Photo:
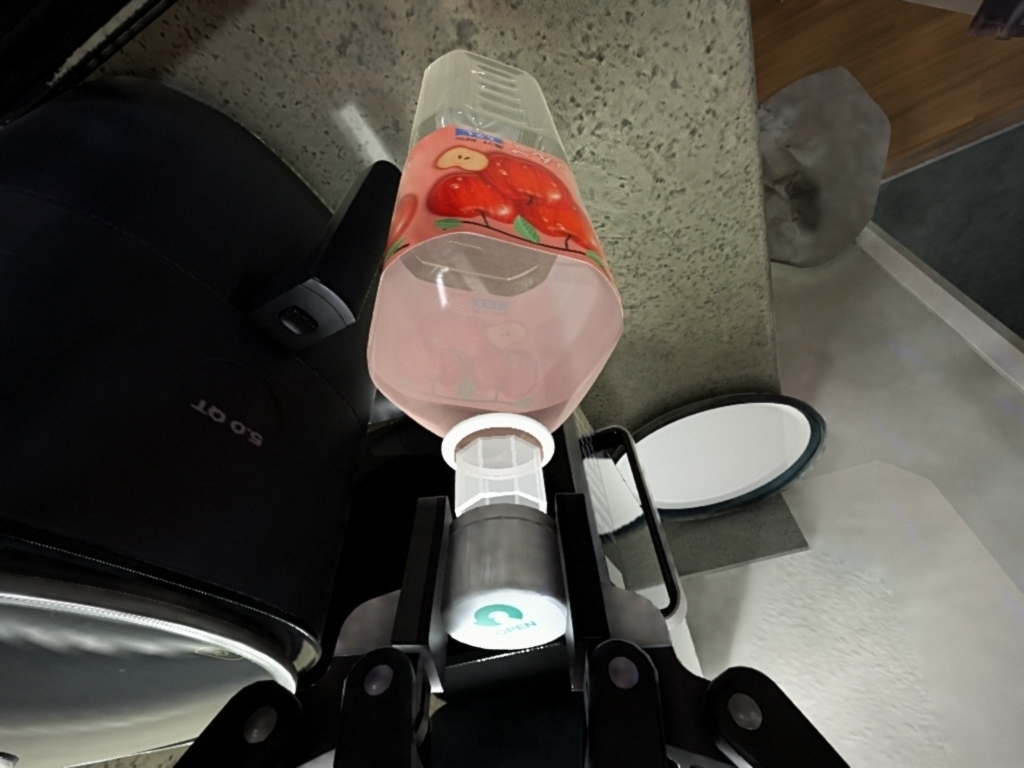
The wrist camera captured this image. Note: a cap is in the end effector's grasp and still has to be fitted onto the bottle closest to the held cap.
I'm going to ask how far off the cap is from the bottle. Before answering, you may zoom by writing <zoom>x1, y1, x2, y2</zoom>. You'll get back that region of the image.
<zoom>400, 460, 630, 690</zoom>
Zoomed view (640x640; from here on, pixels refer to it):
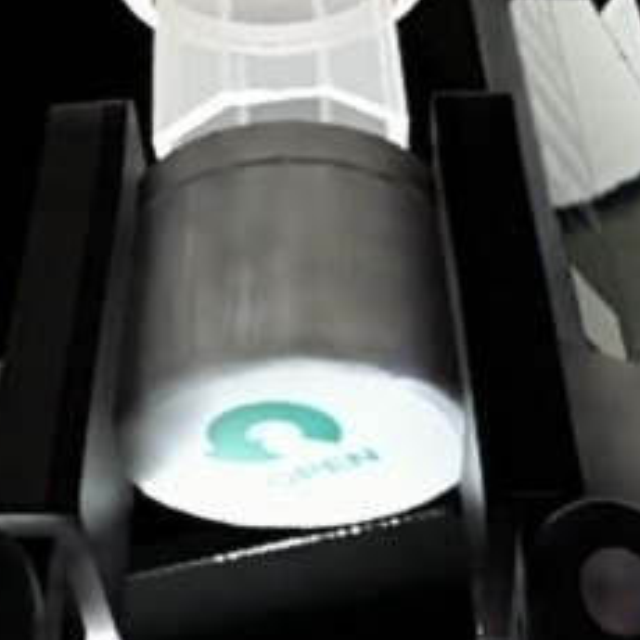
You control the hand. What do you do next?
Swing the cap's tail end 3° right and 10° away from the camera, pivoting on its leading end. Shift the cap 0.0038 m toward the camera. Then push it straight on.
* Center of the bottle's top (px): (283, 154)
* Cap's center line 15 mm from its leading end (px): (291, 380)
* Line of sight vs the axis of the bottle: 63°
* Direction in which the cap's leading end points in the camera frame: [-0.01, -0.61, 0.79]
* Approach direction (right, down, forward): [-0.07, -0.73, 0.68]
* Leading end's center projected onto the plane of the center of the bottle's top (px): (287, 172)
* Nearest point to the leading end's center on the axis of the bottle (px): (287, 206)
